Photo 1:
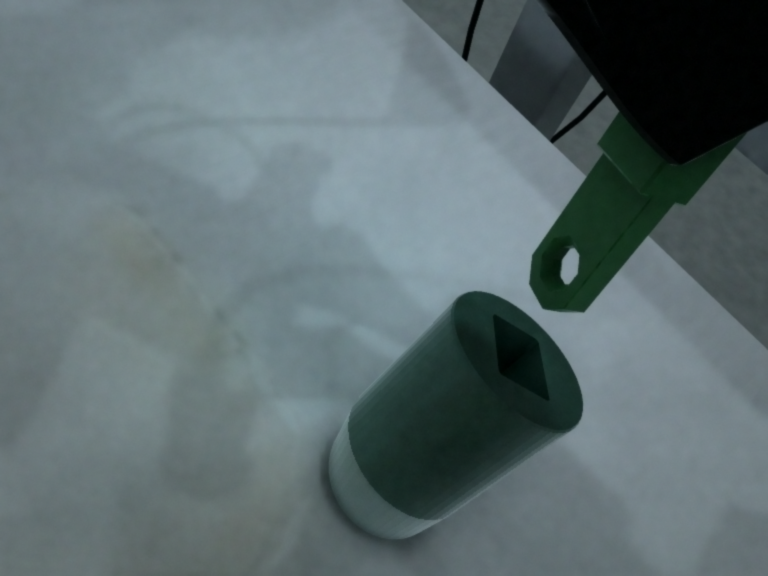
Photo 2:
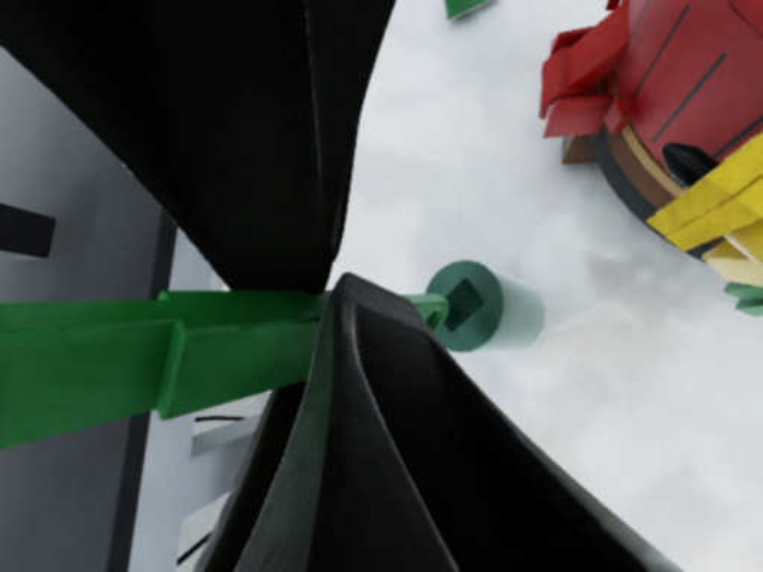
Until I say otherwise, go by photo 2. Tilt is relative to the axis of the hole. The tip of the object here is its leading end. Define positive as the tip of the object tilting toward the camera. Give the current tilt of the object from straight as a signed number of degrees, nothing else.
-9

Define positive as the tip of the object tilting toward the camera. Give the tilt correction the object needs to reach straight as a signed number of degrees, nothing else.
9

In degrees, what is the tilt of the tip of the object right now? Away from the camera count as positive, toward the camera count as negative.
+9°

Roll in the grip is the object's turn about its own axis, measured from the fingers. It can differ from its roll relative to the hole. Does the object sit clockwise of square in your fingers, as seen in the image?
No

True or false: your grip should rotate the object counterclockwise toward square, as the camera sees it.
False

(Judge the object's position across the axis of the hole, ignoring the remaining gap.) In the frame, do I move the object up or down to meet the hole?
up

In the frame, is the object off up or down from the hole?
down

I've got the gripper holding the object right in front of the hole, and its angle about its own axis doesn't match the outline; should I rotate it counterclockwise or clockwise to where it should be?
Rotate it 17° clockwise.

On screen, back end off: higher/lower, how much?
Lower, 8°

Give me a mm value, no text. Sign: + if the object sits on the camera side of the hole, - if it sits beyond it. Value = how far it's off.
1.4

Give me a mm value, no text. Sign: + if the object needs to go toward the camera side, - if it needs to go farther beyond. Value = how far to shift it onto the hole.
-1.4

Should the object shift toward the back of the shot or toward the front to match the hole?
Toward the back
